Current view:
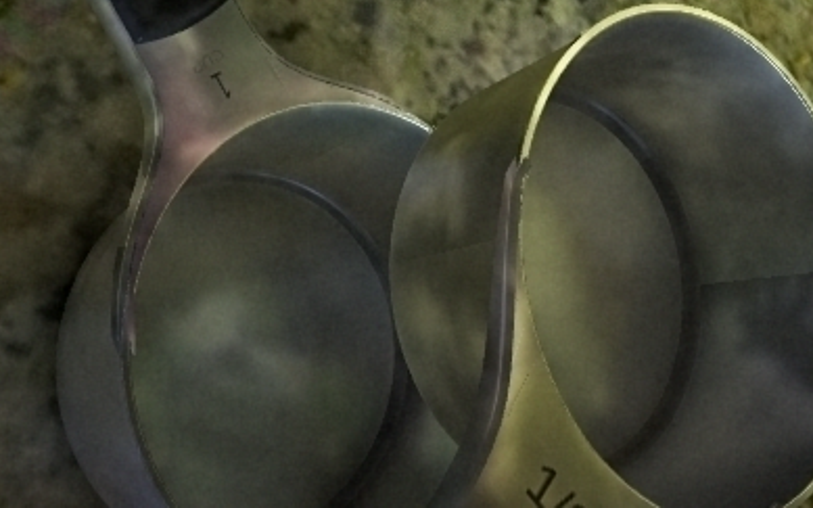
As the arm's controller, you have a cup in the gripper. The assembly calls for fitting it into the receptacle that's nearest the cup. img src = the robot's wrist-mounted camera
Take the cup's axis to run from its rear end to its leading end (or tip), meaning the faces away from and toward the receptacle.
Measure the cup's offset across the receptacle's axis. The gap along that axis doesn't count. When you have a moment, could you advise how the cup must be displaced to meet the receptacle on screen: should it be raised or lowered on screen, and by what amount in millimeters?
Lowered, 4.0 mm

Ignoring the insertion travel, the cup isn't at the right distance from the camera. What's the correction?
Bring it closer to the camera.
